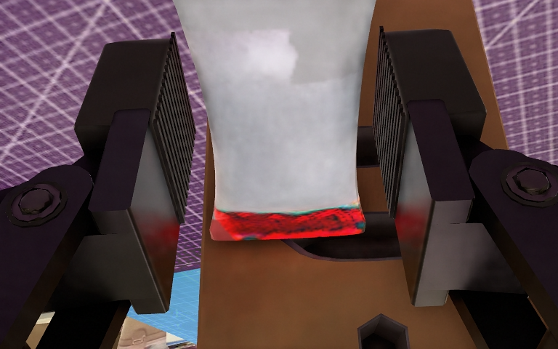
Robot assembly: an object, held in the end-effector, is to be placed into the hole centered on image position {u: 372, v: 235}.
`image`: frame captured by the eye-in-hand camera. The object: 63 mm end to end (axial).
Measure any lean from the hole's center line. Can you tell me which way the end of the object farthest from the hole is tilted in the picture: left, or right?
Left
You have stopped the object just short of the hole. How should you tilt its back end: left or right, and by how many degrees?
Right, 3°
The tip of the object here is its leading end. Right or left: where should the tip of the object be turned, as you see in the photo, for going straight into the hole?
left
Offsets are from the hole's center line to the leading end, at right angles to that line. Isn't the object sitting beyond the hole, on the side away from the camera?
No
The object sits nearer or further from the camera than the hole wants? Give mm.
Nearer, 3.2 mm.
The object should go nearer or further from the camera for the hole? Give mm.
Further, 3.2 mm.
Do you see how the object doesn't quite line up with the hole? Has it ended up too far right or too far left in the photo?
It's ended up too far left.
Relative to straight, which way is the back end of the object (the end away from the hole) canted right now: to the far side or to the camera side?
Far side
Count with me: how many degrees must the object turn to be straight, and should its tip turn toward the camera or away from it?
10 degrees, away from the camera.
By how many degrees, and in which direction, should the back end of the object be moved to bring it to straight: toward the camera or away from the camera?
10°, toward the camera
